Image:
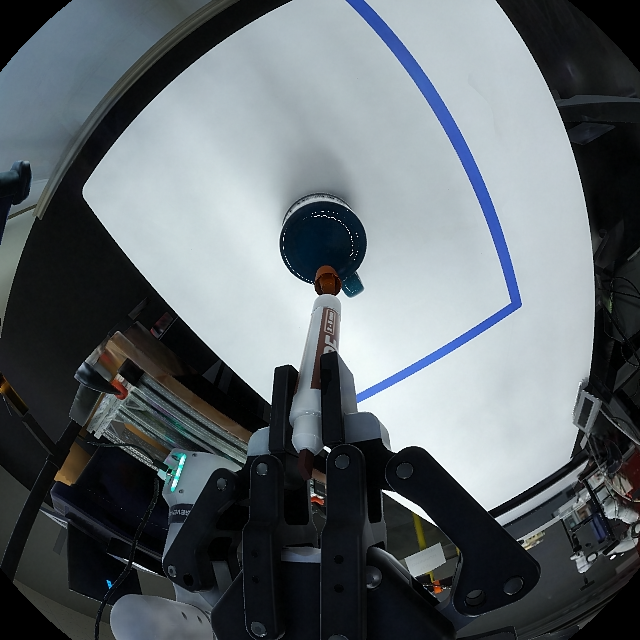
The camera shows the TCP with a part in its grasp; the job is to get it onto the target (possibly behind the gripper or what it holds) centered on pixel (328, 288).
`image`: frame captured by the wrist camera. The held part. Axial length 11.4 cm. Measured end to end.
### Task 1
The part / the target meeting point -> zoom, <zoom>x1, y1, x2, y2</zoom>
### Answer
<zoom>280, 260, 380, 360</zoom>
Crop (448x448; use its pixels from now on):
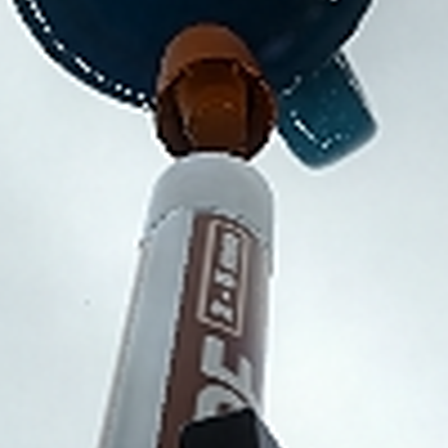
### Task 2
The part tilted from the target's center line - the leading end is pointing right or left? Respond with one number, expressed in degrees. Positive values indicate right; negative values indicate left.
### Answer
8
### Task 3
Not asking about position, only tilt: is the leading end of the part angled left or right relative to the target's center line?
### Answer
right
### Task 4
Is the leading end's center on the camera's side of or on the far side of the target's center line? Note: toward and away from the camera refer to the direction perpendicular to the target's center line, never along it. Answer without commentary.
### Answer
far side
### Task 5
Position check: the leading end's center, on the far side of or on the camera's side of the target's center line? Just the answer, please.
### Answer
far side
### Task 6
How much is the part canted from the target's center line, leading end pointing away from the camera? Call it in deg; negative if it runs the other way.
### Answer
-1
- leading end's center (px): (212, 207)
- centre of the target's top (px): (217, 129)
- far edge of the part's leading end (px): (221, 261)
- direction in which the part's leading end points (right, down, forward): [0.09, -0.52, 0.85]
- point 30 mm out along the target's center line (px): (233, 221)
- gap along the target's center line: 10.7 mm
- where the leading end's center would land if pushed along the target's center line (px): (208, 176)
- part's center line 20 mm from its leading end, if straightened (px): (222, 276)
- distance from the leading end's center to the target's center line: 7.6 mm
